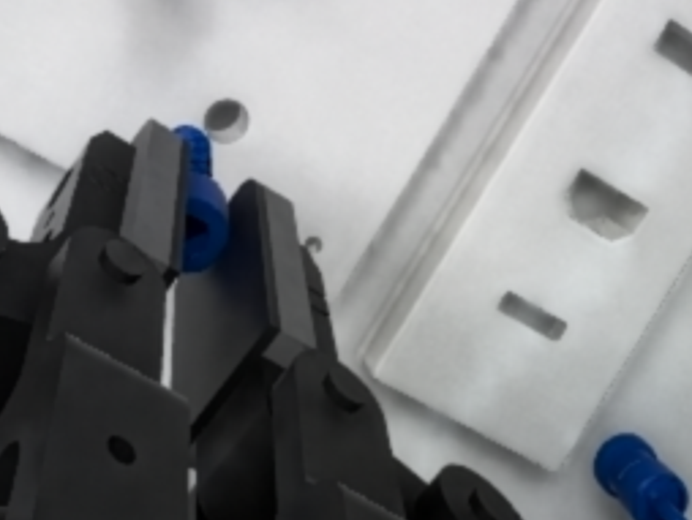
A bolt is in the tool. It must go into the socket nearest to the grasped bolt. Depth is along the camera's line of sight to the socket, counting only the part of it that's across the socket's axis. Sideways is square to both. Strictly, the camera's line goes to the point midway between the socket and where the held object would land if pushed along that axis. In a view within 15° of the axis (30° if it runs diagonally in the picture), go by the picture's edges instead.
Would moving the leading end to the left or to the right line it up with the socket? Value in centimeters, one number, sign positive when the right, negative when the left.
+0.84

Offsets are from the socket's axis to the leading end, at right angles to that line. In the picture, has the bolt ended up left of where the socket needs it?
Yes

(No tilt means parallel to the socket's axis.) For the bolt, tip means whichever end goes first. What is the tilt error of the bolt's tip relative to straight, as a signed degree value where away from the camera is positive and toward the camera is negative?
-4°

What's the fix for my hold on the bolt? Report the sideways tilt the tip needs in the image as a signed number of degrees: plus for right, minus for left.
-12°

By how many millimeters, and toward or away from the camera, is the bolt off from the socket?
8.4 mm toward the camera.

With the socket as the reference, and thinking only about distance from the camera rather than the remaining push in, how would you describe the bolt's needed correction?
Further from the camera
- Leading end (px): [187, 146]
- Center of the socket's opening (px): [226, 122]
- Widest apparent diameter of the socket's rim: 46 px
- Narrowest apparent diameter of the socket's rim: 43 px
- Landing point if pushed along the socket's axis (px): [168, 107]
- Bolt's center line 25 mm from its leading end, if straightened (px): [211, 198]
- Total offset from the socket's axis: 1.18 cm
